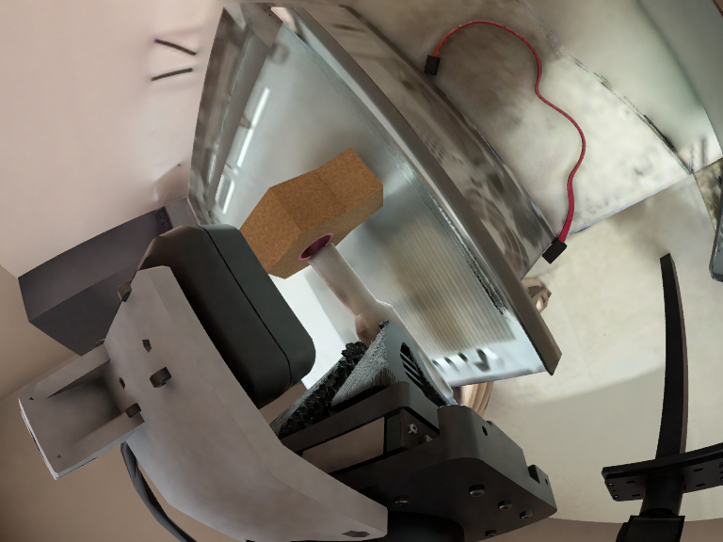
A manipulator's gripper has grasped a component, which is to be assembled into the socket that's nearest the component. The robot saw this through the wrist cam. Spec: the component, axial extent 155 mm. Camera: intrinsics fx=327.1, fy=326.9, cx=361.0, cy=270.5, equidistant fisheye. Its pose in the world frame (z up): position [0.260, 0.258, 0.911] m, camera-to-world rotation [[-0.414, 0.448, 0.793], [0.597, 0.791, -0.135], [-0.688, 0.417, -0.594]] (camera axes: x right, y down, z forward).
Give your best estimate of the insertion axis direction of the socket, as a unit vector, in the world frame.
[0.00, -1.00, 0.00]
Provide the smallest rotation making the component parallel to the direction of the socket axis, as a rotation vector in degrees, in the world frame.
[3, 0, 5]
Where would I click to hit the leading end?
[319, 251]
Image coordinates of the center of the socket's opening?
[316, 246]
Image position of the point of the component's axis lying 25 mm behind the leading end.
[346, 288]
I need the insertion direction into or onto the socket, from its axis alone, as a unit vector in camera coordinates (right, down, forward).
[-0.60, -0.79, 0.14]
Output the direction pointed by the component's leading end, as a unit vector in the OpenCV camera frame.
[-0.60, -0.80, 0.04]
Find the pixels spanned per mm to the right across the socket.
1.9
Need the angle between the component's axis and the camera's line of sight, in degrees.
80
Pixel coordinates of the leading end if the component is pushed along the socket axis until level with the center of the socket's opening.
[316, 247]
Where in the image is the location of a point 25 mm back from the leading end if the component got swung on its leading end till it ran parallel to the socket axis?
[346, 288]
